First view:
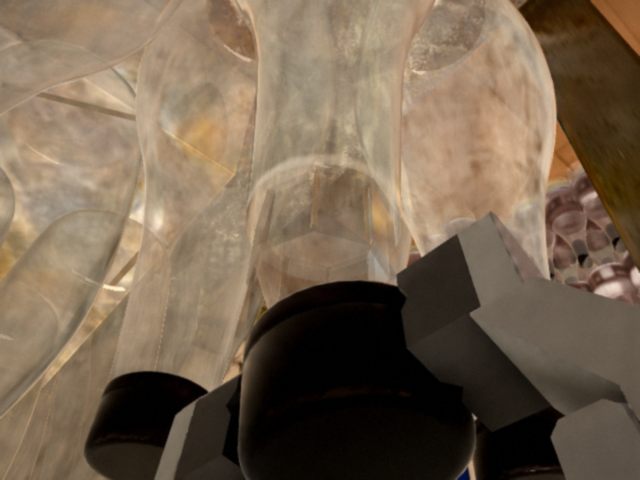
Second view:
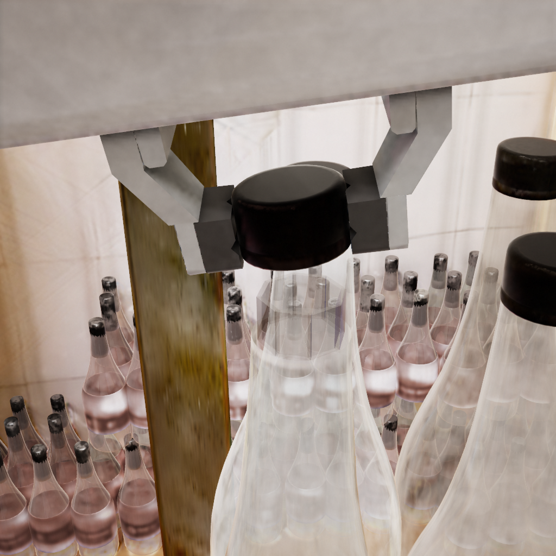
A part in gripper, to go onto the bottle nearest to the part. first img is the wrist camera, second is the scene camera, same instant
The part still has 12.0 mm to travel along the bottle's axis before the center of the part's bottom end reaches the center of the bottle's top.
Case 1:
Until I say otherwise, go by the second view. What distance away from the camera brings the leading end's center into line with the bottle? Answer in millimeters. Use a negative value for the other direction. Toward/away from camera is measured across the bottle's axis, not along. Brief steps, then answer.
The second view: leading end at (296, 244), bottle at (301, 292)
The first view: leading end at (345, 353), bottle at (320, 281)
Let g be the gap along the axis, d the offset away from the second view's camera, and s the offset to the right in the second view
s ≈ -1.6 mm
In the second view it looks 12.7 mm out along the axis: 0.88 g + 0.48 d = 12.7
In the first view it looks 4.2 mm across the axis (right is positive): 0.66 d - 0.75 s = 4.2
Solving: g = 12.0 mm, d = 4.5 mm
Final answer: -4.5
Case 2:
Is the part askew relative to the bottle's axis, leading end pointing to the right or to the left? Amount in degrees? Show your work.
Leading end at (296, 244)
10 mm back along its center line: (291, 210)
If it were straight, that would be at (296, 210)
The difference has a component of 4.9 px to the left
At about 3.84 px/mm, that's 4.9 / 3.84 = 1.3 mm
Its back end leans asin(1.3 / 10) = 7° that way, so its leading end points to the right
Final answer: right, 7°
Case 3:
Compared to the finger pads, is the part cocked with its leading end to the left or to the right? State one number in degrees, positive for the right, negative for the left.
0
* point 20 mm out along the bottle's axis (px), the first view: (315, 391)
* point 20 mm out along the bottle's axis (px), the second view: (302, 224)
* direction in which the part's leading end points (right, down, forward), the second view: [0.14, 0.88, 0.46]
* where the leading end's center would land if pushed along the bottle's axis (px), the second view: (295, 284)
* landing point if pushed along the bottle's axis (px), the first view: (346, 292)
